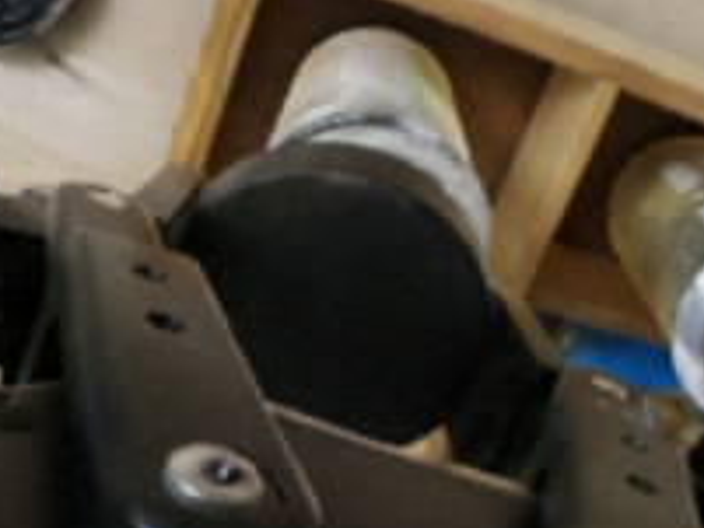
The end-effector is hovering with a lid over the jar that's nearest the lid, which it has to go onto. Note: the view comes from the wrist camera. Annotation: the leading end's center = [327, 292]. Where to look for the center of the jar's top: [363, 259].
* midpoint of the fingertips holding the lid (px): [325, 278]
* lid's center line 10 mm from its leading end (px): [323, 325]
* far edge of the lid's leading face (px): [318, 420]
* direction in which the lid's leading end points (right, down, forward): [0.02, -0.34, 0.94]
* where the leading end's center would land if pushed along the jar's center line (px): [334, 234]
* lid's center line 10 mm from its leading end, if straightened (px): [323, 324]

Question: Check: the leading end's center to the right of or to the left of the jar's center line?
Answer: left

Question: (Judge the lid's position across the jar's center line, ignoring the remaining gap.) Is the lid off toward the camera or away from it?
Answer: toward

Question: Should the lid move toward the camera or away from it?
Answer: away
